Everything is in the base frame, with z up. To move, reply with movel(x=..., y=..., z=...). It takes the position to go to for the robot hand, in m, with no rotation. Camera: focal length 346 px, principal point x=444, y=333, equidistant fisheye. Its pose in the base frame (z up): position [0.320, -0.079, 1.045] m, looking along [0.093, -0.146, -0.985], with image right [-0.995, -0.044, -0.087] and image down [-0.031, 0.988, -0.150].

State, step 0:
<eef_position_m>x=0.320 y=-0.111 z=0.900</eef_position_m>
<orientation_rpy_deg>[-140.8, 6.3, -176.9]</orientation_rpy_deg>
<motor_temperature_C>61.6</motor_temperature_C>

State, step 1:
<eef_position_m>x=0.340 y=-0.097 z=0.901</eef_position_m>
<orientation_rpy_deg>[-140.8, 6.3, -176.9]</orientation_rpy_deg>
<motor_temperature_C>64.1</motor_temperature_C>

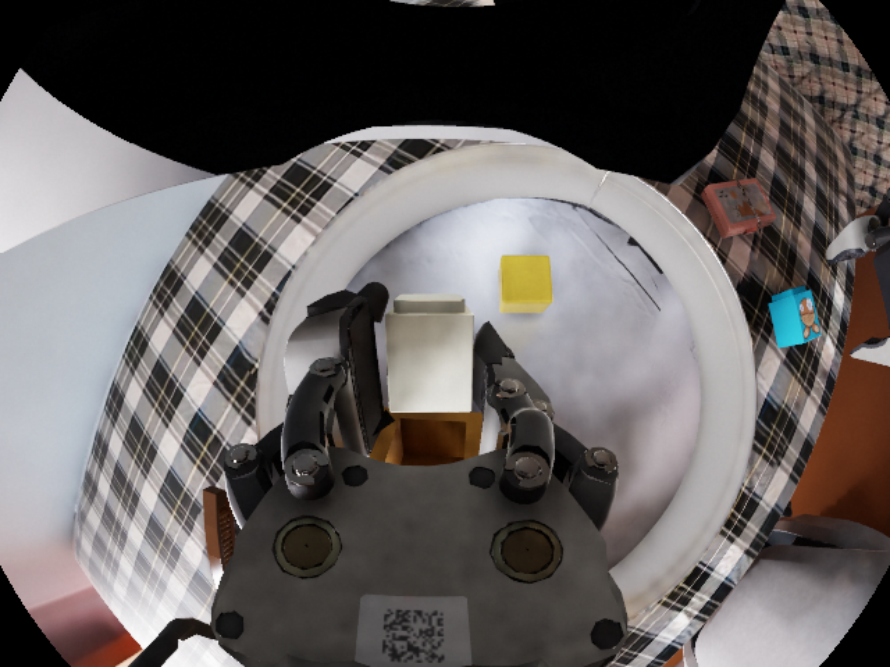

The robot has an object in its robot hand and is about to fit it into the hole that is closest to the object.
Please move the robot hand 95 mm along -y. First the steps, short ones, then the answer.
Now at x=0.340 y=-0.097 z=0.901
Move by x=0.000 y=-0.095 z=0.000
x: 0.340 + 0.000 = 0.340
y: -0.097 - 0.095 = -0.192
z: 0.901 + 0.000 = 0.901
=> movel(x=0.340, y=-0.192, z=0.901)
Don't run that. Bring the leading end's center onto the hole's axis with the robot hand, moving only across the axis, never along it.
movel(x=0.342, y=-0.097, z=0.901)
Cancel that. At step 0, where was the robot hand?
x=0.320 y=-0.111 z=0.900
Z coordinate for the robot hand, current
0.901
